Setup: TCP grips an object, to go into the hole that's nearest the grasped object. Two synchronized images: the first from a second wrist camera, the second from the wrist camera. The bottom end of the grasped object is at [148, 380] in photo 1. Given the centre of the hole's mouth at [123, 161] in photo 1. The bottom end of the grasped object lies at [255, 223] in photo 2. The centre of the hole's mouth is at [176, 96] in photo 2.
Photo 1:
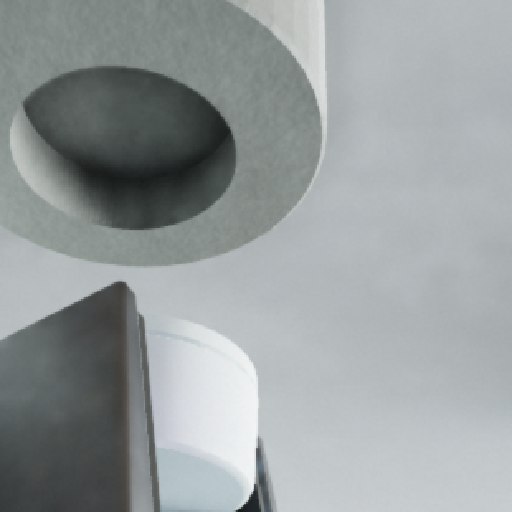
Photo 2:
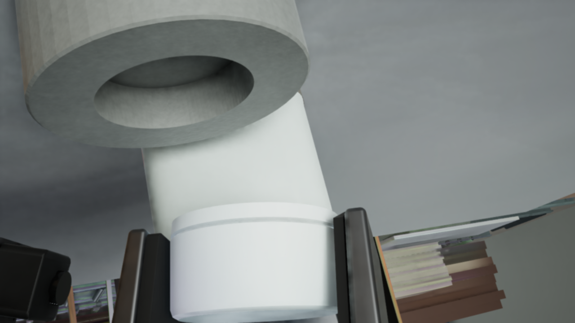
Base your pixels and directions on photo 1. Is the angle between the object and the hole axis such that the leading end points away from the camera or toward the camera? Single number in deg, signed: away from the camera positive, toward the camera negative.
10

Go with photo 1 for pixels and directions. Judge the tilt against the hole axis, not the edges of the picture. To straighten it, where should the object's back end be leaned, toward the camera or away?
It should be leaned away from the camera.

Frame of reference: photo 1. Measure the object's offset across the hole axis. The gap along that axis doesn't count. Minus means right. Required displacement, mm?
7.3 mm

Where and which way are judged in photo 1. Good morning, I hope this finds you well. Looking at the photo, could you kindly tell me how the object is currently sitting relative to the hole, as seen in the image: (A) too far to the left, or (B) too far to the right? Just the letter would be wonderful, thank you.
B

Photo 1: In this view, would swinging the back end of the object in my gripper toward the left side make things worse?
Yes

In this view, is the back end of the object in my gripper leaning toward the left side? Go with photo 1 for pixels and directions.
Yes

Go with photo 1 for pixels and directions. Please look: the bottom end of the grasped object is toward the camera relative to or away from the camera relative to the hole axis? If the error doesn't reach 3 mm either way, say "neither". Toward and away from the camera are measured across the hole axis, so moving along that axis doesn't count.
Away
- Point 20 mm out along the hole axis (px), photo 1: [114, 262]
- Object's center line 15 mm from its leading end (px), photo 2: [258, 291]
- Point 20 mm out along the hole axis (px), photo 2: [190, 171]
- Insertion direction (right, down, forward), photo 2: [-0.22, -0.93, 0.29]
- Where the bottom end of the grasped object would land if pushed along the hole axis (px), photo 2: [225, 80]
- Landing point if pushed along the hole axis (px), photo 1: [160, 204]

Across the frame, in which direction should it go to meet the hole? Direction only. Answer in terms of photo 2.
left
